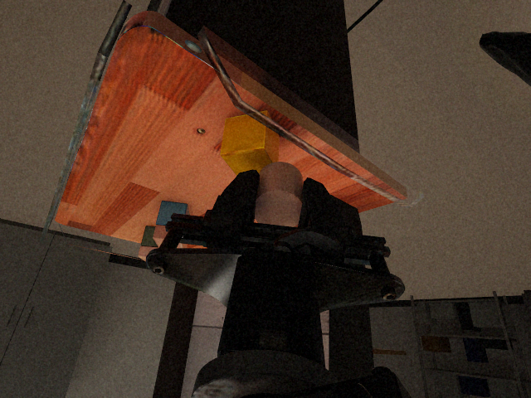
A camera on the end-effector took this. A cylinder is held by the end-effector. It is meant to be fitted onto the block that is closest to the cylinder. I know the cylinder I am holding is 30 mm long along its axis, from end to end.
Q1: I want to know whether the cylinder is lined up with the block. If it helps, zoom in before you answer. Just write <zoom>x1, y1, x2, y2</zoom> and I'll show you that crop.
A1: <zoom>200, 90, 390, 280</zoom>
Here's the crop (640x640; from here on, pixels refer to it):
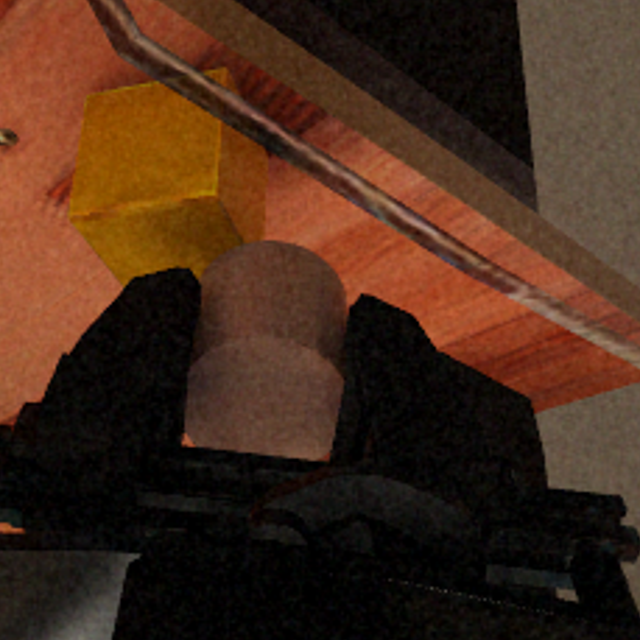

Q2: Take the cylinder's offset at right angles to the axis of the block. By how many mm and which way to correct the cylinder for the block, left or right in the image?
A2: 20 mm left

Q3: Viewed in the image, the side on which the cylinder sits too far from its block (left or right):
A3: Right

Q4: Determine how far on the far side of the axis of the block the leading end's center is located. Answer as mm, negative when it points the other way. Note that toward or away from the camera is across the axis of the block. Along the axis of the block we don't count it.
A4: 3

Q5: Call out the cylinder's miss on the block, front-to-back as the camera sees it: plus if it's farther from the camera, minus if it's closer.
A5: +3 mm

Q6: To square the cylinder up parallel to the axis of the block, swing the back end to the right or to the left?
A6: right

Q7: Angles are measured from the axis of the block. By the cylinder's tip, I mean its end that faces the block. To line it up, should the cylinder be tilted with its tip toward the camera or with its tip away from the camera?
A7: Tilt it 27° with its tip toward the camera.
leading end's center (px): [269, 306]
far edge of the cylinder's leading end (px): [261, 368]
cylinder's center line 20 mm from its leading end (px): [265, 371]
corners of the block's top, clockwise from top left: [64, 218], [217, 195], [263, 279], [127, 295]
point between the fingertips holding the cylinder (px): [267, 341]
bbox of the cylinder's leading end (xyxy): [192, 239, 347, 368]
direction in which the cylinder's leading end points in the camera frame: [0.08, -0.60, 0.80]
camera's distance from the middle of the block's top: 17.9 cm
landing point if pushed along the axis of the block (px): [271, 266]
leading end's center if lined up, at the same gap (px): [163, 290]
